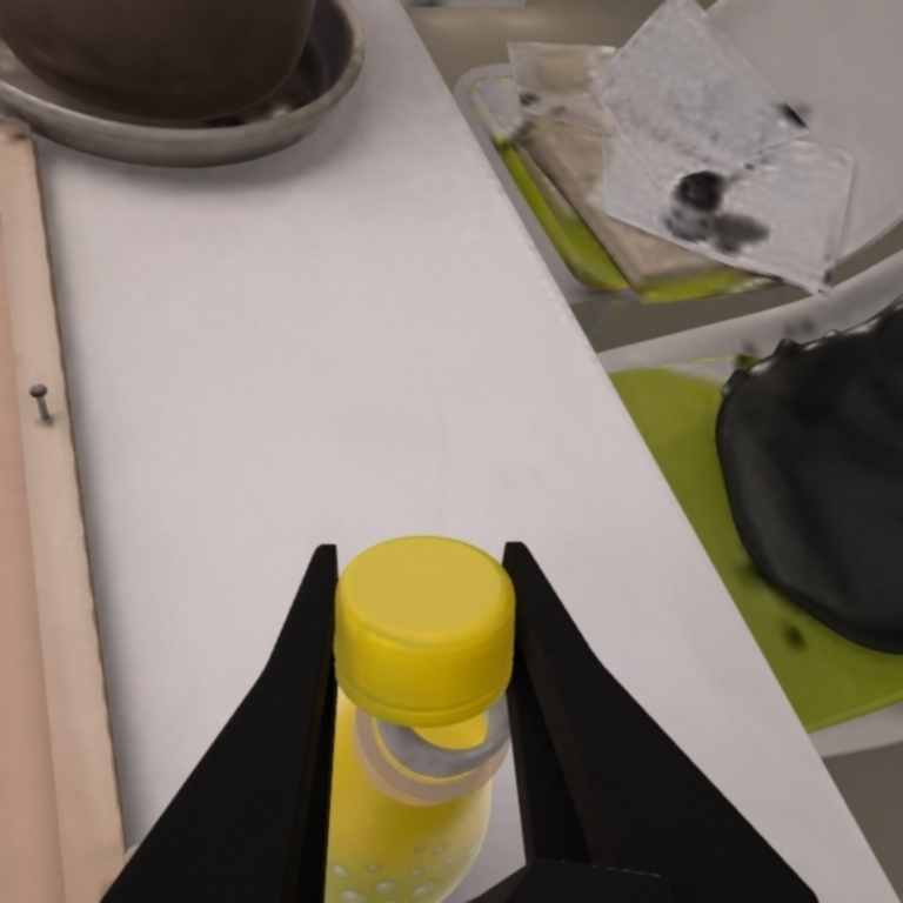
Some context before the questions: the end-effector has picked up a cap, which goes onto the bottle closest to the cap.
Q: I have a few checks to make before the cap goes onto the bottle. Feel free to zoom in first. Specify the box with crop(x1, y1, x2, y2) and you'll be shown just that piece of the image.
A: crop(180, 530, 550, 900)
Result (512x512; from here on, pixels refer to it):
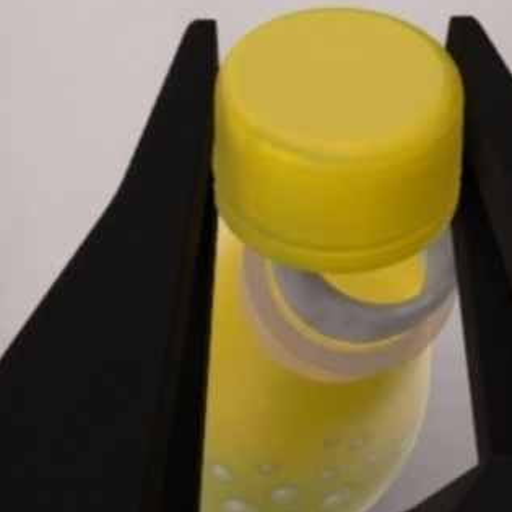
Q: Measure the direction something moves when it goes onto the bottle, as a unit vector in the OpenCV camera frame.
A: [-0.23, 0.55, 0.80]
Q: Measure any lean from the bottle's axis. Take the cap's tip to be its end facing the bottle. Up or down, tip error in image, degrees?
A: Down 26.5°
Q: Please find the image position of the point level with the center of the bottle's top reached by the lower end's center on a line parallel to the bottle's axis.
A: (317, 215)
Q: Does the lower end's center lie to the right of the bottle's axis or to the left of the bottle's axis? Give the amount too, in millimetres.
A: 8.4 mm left
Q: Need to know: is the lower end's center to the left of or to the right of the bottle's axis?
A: left
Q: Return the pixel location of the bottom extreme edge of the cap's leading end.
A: (335, 279)
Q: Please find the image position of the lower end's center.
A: (336, 184)
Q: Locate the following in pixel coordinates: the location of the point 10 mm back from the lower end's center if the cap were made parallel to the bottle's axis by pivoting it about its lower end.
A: (353, 154)
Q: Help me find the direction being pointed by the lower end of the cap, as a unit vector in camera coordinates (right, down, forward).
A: [-0.05, 0.87, 0.48]
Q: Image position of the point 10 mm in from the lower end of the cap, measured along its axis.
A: (338, 122)
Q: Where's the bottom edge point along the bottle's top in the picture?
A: (378, 320)
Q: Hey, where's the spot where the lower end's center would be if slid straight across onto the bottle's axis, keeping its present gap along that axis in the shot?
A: (400, 192)
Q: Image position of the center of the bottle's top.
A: (378, 222)
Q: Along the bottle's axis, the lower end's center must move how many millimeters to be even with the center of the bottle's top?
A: 11.9 mm
